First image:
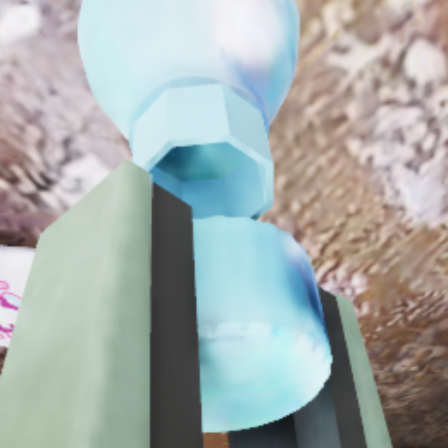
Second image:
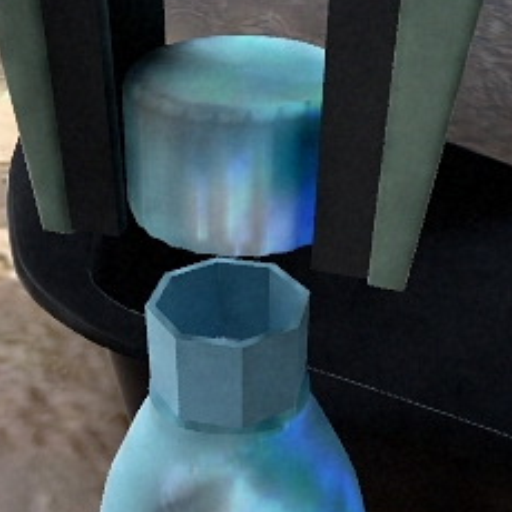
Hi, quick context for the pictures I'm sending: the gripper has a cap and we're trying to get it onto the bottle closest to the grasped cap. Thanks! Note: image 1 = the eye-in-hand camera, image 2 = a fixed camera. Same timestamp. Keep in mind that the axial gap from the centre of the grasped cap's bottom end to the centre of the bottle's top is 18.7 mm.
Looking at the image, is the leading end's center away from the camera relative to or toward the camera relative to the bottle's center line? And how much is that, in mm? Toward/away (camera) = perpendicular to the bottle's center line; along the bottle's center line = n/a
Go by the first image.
3 mm away
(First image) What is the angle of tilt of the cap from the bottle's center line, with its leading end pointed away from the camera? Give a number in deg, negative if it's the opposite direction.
-1
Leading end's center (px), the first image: (214, 283)
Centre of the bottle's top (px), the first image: (204, 192)
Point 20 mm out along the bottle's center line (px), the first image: (213, 278)
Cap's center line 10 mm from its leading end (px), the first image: (219, 334)
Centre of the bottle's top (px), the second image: (228, 298)
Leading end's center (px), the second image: (237, 201)
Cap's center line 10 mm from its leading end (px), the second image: (238, 137)
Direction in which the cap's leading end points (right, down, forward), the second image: [0.02, 0.82, 0.57]
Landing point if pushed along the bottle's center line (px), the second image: (237, 307)
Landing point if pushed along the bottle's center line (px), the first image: (206, 204)
